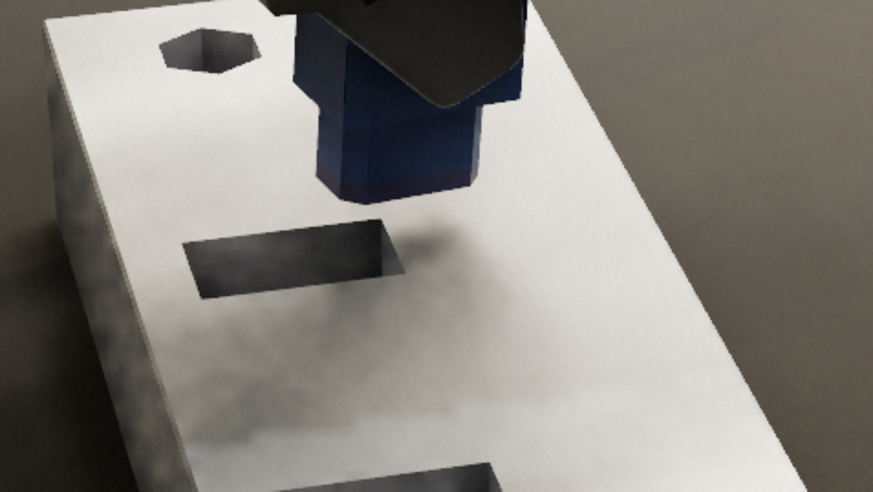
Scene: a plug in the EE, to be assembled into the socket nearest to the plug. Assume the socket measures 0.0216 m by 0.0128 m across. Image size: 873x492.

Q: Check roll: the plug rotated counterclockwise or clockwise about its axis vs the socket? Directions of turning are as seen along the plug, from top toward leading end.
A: Counterclockwise
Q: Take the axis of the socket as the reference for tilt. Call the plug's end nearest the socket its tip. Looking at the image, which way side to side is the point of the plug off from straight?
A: Left
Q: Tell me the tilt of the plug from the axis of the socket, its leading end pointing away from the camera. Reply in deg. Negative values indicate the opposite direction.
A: 0
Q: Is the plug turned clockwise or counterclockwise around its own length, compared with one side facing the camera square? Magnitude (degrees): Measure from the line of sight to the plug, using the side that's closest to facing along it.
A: 28 degrees counterclockwise
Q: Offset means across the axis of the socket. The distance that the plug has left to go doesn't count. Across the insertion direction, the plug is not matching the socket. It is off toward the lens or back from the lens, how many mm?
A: Back from the lens, 5.0 mm.
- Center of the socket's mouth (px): [292, 258]
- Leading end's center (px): [401, 179]
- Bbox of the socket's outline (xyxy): [181, 218, 405, 299]
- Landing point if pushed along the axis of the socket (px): [402, 231]
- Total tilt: 5 degrees
